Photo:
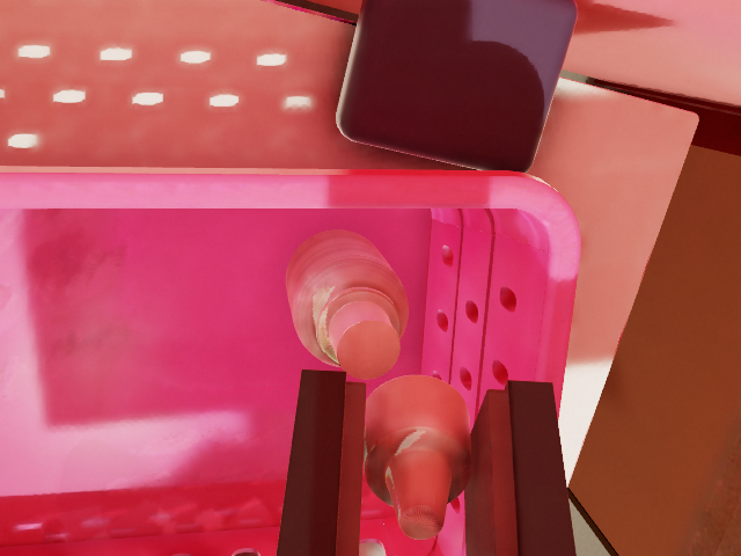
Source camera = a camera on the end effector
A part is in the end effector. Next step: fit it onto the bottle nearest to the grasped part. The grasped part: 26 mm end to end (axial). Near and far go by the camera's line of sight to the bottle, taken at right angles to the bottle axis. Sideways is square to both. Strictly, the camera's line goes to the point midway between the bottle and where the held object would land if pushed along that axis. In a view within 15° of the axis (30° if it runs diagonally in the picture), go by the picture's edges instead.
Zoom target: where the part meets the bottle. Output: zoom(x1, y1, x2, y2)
zoom(270, 206, 620, 556)
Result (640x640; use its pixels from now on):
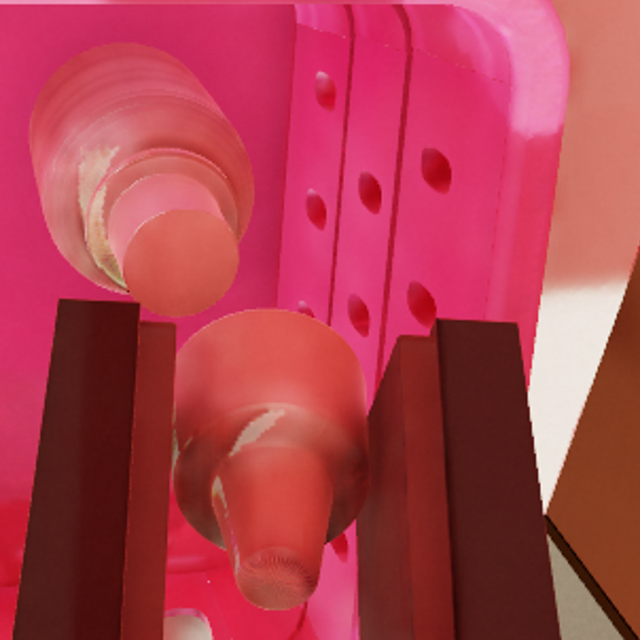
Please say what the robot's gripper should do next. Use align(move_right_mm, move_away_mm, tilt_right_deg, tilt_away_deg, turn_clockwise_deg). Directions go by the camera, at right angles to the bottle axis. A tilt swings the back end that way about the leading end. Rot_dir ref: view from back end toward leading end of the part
align(-2.2, -4.7, 13, -3, 0)
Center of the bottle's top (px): x=181, y=263
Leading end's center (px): x=265, y=388
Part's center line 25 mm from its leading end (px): x=277, y=578
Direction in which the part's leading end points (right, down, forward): [0.01, -0.45, 0.89]
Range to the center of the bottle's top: 16.0 cm
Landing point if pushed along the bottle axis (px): x=216, y=289
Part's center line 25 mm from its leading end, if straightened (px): x=339, y=539
